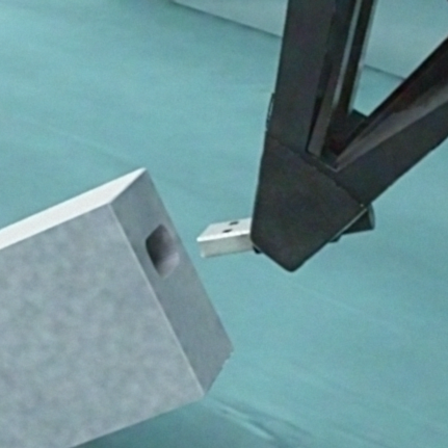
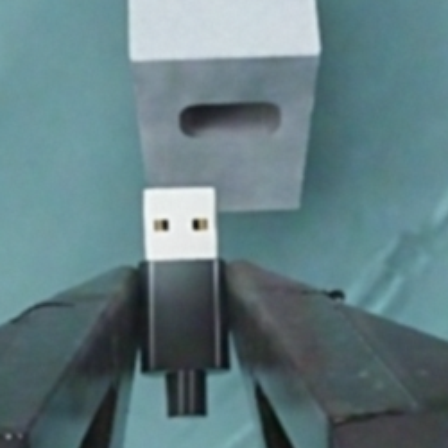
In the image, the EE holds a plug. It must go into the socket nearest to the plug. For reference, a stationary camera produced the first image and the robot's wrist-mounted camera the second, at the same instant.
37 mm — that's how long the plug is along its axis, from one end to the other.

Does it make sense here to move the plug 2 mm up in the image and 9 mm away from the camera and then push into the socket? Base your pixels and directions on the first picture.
No. Swing the plug's rear end 12.6 deg up in the image, pivoting on its leading end. Then make that move, and slide it straight in.
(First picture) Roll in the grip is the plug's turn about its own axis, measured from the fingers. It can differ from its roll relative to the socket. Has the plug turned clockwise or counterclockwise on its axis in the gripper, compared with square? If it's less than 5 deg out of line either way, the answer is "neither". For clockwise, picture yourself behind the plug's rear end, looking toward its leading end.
neither
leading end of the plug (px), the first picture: [206, 241]
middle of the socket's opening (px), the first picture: [162, 251]
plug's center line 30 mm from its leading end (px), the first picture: [340, 220]
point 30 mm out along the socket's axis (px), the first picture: [280, 202]
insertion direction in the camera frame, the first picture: [-0.88, 0.32, 0.34]
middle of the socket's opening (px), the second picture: [230, 120]
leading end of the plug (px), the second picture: [179, 193]
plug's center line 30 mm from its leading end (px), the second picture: [185, 374]
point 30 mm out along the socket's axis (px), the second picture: [240, 279]
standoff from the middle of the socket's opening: 14 mm
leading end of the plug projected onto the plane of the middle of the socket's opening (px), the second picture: [176, 122]
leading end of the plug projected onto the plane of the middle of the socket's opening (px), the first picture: [151, 263]
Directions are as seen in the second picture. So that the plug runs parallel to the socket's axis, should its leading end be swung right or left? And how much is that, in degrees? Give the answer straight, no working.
left, 0.6 deg
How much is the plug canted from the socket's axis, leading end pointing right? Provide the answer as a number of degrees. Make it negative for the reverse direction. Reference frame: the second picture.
0.6
